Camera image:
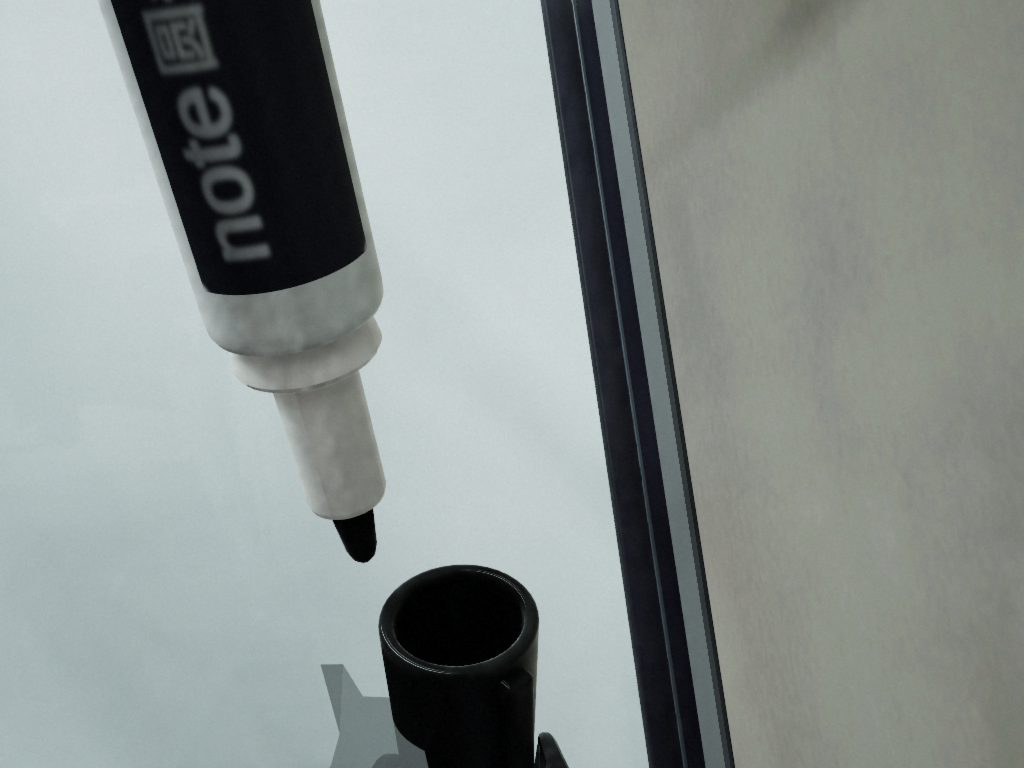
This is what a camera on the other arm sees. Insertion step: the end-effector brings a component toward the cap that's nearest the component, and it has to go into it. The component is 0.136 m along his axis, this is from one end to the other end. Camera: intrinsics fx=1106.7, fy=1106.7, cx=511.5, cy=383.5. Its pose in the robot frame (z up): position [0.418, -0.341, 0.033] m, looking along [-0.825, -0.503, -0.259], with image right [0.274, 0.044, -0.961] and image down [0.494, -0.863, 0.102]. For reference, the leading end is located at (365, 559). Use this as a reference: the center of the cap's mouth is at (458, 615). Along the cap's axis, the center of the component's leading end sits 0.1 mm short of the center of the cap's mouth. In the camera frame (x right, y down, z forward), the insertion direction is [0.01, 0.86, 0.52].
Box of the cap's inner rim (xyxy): [392, 572, 524, 663]
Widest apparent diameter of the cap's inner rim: 132 px
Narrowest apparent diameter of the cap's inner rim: 91 px
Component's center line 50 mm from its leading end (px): (218, 25)
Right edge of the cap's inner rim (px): (524, 608)
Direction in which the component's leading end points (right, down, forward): [0.15, 0.85, 0.50]
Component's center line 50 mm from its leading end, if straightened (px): (309, 19)
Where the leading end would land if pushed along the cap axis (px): (365, 560)
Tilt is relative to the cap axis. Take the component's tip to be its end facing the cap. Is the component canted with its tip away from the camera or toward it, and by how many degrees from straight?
Tip toward the camera, 2°
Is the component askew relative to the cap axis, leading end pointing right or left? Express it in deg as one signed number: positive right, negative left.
8
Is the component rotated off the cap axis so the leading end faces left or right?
Right
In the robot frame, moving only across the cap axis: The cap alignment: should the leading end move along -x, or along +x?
+x
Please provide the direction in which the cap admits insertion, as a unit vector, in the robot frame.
[0.00, -1.00, -0.06]
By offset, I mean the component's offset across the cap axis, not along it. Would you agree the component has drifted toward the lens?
No
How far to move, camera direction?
9 mm toward the camera.
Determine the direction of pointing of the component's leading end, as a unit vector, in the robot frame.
[0.05, -0.98, -0.18]
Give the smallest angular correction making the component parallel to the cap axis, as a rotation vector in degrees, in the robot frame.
[-7, 0, -3]
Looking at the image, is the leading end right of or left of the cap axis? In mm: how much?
Left, 8 mm
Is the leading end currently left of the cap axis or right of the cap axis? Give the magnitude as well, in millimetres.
Left, 8 mm
